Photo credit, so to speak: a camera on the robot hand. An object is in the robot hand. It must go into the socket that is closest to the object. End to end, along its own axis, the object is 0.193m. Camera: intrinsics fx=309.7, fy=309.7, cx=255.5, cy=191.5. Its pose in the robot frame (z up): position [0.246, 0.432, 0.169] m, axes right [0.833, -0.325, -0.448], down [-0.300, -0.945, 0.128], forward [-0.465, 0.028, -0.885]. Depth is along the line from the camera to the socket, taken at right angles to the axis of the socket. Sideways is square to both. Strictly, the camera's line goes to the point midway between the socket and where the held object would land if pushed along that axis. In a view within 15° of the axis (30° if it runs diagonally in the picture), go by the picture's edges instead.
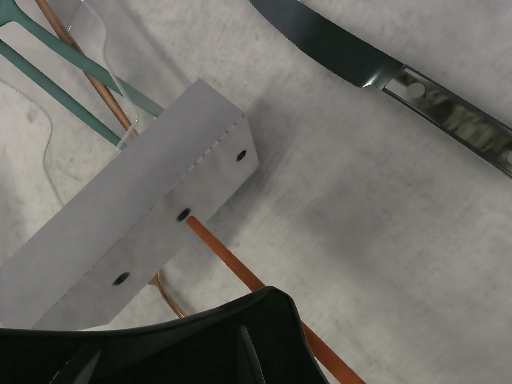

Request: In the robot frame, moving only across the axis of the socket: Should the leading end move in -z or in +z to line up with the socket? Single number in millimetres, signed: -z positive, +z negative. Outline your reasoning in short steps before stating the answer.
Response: Move down in the image ≈ 0.6 mm, along [-0.68, -0.44, 0.58]
Move away from the camera ≈ 2.6 mm, along [-0.49, -0.32, -0.81]
z: 0.6 × 0.58 + 2.6 × -0.81 = -1.8 mm
Final answer: 1.8
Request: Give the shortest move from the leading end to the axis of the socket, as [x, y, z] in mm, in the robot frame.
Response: [-1.7, -1.1, -1.7]
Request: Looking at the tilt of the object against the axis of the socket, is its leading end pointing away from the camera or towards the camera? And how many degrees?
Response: away, 1°
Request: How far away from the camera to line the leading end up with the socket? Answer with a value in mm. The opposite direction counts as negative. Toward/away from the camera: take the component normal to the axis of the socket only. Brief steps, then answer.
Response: Leading end at (189, 218), socket at (183, 215)
Gap along the axis ≈ 4.4 mm
Pushed straight in, it lands at (183, 212)
Its miss has a component of 2.1 px towards the camera
Scale that way ≈ 0.81 px/mm
Offset = 2.1 / 0.81 = 2.6 mm
Final answer: 2.6
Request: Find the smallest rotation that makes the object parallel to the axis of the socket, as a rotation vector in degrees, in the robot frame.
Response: [1, 1, 0]
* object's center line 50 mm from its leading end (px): (265, 295)
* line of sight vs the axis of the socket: 67°
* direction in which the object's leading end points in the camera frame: [-0.72, -0.63, 0.29]
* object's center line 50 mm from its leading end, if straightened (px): (266, 294)
